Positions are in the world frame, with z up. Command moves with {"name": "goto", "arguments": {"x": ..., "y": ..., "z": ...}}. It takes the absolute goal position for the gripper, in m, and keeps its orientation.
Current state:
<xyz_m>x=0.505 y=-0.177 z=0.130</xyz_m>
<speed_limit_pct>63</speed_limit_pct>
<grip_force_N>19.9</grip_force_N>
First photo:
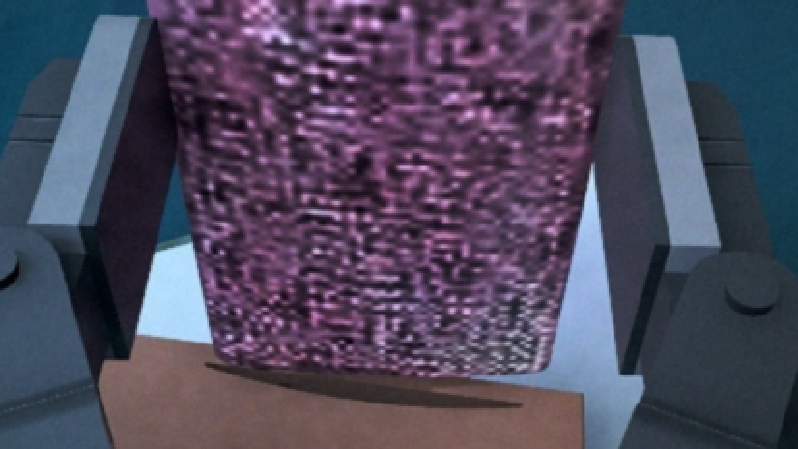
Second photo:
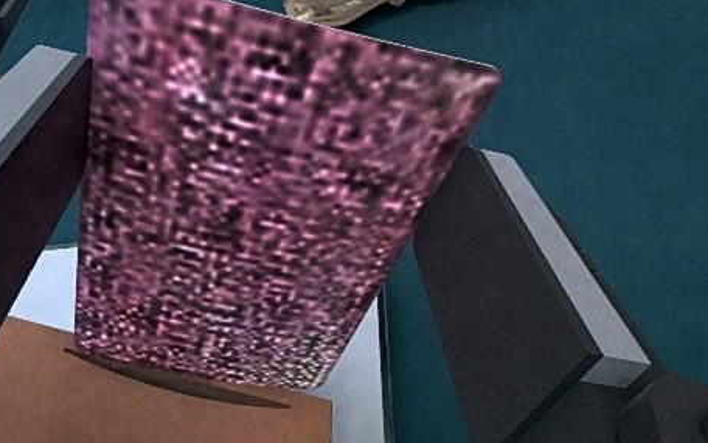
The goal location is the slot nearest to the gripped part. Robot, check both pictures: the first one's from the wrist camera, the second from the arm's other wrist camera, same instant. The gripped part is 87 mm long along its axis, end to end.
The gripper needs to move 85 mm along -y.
{"name": "goto", "arguments": {"x": 0.505, "y": -0.262, "z": 0.130}}
